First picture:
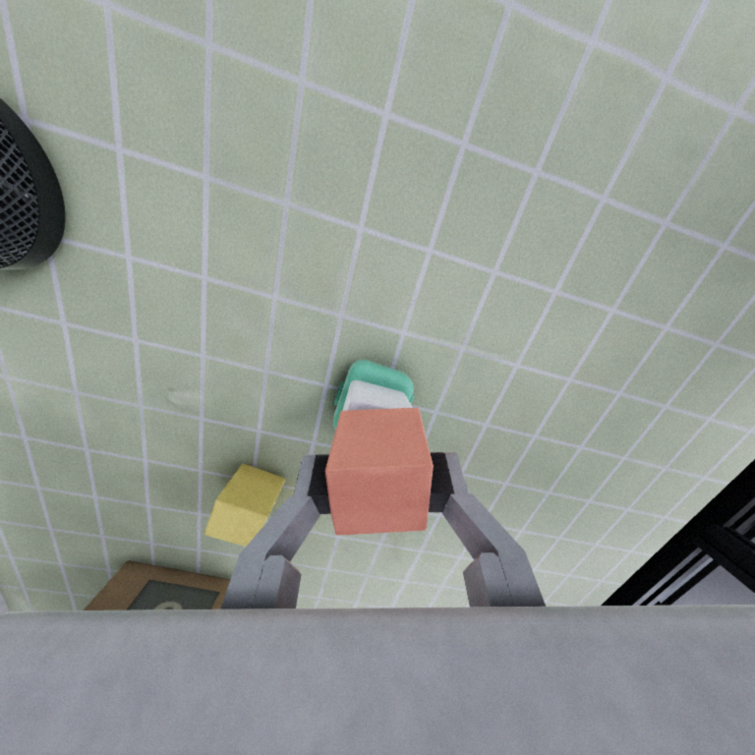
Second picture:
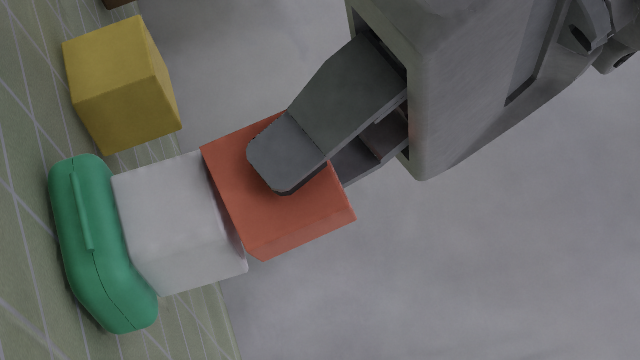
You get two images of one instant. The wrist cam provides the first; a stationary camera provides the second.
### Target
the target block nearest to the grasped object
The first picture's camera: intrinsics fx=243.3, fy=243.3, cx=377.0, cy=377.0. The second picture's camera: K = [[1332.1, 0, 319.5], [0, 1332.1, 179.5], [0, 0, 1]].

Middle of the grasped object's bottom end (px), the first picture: (380, 439)
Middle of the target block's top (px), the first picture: (376, 437)
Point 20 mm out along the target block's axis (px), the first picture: (377, 466)
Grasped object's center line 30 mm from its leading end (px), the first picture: (382, 496)
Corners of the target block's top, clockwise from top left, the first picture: (351, 399), (421, 417), (398, 470), (334, 455)
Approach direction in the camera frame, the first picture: [-0.02, -0.37, 0.93]
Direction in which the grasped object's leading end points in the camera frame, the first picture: [-0.01, -0.46, 0.89]
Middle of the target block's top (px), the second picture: (225, 209)
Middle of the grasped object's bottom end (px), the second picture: (230, 207)
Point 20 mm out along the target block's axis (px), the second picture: (285, 187)
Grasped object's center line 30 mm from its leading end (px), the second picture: (318, 165)
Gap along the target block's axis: 2 mm
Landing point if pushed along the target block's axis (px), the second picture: (224, 209)
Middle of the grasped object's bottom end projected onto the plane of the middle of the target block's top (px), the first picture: (380, 436)
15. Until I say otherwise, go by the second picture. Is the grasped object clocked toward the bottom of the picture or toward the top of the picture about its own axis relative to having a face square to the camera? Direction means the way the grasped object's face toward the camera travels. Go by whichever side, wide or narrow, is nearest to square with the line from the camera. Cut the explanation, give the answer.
Up
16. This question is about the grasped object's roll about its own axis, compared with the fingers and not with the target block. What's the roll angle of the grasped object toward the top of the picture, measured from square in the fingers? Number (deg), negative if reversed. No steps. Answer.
0
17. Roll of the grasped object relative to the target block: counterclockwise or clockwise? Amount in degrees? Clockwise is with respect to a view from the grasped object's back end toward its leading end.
Counterclockwise, 18°
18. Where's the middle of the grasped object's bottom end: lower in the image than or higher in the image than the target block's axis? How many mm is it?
0 mm
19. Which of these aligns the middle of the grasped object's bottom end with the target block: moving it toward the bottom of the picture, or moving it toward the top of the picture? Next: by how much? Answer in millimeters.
0 mm
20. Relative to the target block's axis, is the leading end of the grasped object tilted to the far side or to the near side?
Near side
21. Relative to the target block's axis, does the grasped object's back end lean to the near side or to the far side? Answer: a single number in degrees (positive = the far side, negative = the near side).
2
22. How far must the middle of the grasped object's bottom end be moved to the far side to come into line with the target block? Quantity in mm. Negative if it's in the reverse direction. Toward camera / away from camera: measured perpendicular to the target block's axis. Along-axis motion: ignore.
2
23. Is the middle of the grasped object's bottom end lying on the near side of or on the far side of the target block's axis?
Near side
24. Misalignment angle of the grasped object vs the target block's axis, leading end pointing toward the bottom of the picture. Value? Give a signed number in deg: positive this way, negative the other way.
5
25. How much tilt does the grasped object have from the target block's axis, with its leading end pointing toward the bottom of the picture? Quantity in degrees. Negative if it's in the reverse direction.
5
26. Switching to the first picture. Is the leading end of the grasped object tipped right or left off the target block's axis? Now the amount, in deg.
Right, 1°
